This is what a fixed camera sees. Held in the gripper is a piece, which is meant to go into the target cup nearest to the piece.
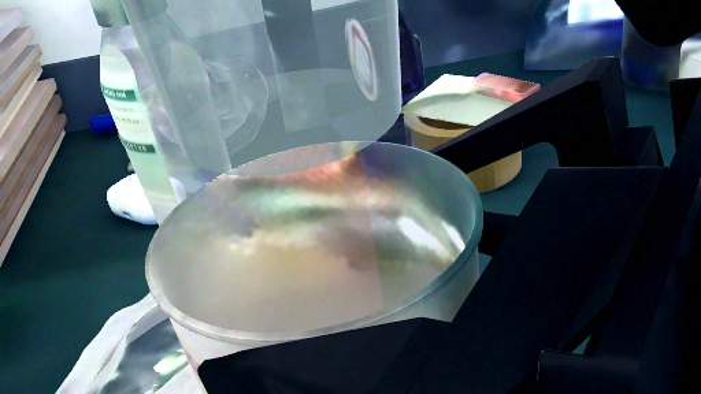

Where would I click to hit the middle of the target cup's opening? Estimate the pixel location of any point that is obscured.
(312, 220)

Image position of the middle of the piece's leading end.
(290, 115)

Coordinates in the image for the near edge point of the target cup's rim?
(336, 326)

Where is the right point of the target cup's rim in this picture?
(467, 184)

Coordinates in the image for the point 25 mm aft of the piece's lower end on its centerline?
(267, 11)

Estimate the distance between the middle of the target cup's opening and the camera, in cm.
18.3 cm

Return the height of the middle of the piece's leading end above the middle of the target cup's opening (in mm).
31.9 mm

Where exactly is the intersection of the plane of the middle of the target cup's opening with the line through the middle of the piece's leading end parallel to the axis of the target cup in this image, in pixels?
(316, 227)

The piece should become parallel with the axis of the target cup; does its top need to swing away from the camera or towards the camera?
Away

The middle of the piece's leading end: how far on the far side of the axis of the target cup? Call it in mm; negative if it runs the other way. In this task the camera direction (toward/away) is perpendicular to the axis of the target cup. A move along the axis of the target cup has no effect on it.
-3.4

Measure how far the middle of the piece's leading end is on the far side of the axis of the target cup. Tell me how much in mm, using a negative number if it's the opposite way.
-3.4

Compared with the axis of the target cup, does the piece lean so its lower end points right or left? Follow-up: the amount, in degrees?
Left, 0.7 degrees
